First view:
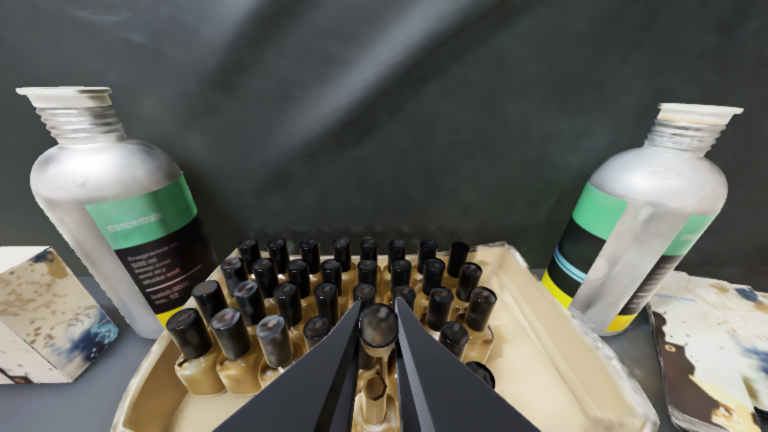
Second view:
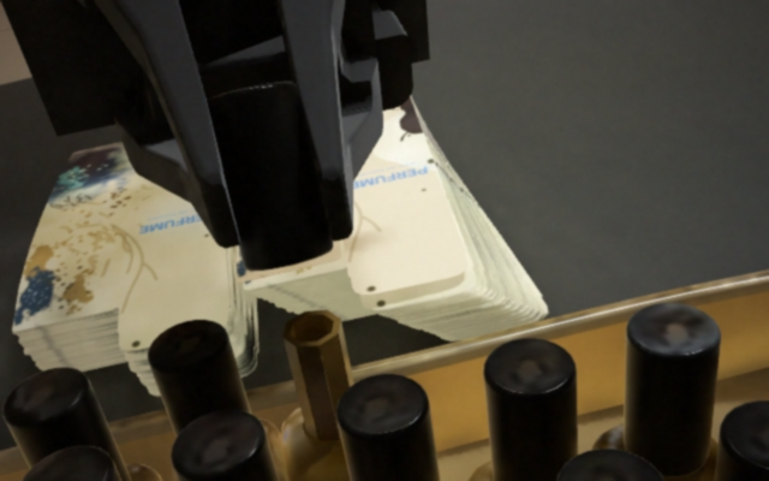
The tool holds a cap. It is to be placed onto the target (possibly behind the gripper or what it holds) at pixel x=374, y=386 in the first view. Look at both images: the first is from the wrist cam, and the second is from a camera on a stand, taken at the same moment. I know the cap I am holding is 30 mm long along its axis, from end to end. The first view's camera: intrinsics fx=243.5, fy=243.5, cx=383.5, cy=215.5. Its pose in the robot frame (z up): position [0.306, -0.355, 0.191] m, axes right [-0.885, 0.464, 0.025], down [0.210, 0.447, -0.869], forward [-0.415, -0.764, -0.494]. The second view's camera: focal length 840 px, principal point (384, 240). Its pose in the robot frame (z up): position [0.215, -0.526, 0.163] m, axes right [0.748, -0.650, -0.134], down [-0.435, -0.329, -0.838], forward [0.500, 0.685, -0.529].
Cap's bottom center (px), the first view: (378, 337)
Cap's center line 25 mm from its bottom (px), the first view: (378, 326)
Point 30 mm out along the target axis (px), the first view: (374, 349)
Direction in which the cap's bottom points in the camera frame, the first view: [-0.02, 0.58, 0.81]
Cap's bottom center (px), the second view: (290, 260)
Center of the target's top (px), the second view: (311, 327)
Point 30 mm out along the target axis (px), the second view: (281, 195)
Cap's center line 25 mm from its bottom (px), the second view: (255, 117)
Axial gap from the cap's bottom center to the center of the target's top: 22.6 mm
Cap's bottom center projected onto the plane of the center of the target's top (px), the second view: (313, 360)
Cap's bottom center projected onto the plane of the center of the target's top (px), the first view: (377, 365)
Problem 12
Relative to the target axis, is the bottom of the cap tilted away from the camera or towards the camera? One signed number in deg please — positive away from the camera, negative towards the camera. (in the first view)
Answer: 24.9
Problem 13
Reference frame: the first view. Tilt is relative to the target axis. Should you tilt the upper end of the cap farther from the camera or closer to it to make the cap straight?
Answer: farther
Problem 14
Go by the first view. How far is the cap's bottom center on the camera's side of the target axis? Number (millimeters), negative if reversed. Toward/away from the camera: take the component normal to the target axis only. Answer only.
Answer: -9.9
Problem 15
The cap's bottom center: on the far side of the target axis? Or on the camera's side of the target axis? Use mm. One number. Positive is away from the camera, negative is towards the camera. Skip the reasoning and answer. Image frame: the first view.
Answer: 9.9
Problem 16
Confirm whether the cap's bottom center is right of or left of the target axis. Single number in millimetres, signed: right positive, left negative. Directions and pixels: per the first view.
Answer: 1.4
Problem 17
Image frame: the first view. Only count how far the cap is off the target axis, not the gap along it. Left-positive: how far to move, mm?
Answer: 1.4 mm
